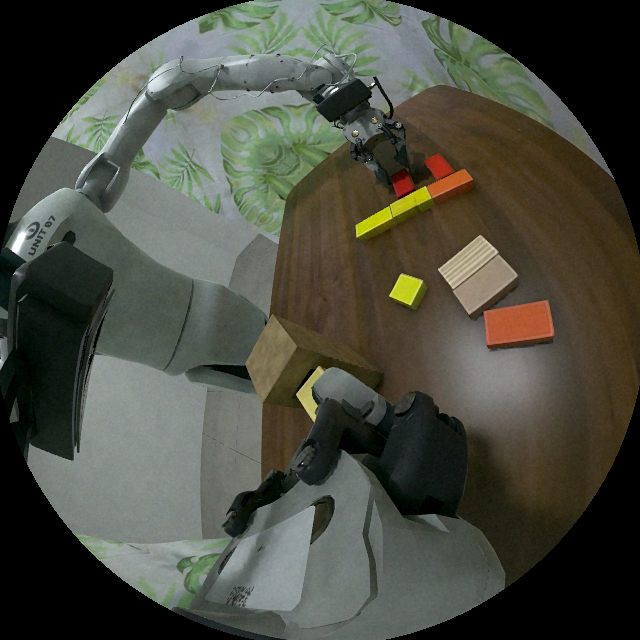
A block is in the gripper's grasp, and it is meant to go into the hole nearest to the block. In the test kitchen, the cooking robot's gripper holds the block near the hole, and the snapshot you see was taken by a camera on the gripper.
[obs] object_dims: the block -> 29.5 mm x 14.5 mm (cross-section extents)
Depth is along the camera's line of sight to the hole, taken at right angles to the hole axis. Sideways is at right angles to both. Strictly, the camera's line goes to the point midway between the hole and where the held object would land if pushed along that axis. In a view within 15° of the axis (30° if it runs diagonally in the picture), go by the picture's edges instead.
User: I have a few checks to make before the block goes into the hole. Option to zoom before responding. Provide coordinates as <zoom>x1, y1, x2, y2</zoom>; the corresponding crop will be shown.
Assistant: <zoom>270, 340, 370, 440</zoom>
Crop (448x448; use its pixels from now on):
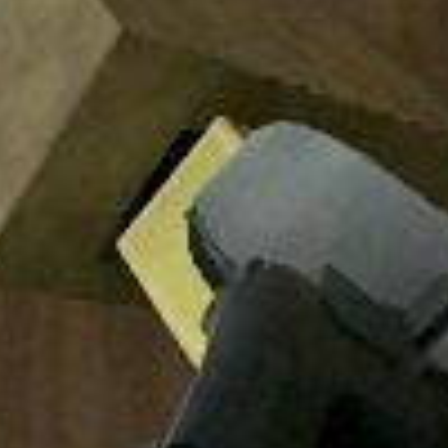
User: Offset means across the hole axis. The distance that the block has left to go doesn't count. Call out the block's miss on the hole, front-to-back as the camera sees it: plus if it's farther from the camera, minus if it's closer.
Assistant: -2.5 mm
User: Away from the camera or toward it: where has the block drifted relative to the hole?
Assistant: Toward it
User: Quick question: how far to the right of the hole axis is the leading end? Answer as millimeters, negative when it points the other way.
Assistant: 4.5
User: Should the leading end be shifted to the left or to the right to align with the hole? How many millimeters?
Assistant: 4.5 mm left
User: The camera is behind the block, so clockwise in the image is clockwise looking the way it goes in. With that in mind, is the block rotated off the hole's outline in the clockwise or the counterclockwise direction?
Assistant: It's rotated off in the clockwise direction.
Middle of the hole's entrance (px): [169, 202]
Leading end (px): [193, 191]
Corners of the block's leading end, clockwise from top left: [218, 112], [272, 139], [170, 262], [112, 243]
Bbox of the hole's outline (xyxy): [93, 127, 245, 269]
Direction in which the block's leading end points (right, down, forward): [-0.47, -0.40, 0.78]
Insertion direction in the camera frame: [-0.48, -0.43, 0.76]
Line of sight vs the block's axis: 49.1°
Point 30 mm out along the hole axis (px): [255, 321]
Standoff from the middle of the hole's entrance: 3.0 mm
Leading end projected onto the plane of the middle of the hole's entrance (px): [185, 180]
